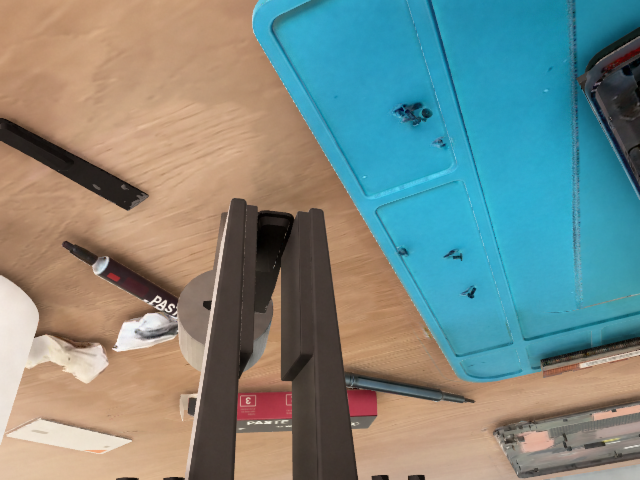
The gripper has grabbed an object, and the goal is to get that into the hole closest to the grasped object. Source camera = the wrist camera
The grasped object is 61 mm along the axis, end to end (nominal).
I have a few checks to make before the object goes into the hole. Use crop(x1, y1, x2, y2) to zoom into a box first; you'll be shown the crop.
crop(130, 180, 350, 400)
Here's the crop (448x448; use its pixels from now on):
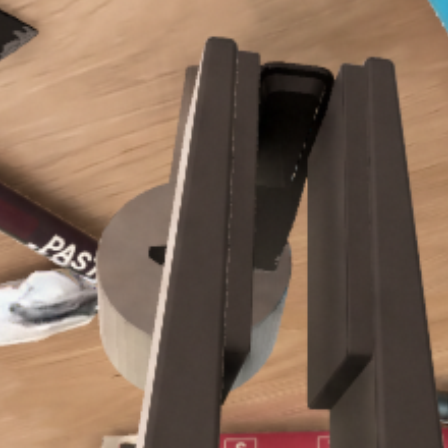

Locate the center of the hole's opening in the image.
(196, 257)

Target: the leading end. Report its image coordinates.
(232, 272)

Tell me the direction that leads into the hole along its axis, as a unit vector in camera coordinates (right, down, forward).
[-0.18, 0.62, 0.76]

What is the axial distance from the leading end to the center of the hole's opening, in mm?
13.3

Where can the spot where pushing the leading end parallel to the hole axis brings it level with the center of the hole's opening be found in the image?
(227, 307)

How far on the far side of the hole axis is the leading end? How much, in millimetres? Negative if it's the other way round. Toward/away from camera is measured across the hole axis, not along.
-10.4

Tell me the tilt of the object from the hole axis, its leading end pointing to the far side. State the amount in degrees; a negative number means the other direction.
4

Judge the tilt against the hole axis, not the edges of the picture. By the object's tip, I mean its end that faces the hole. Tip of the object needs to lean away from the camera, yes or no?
No

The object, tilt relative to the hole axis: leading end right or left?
left
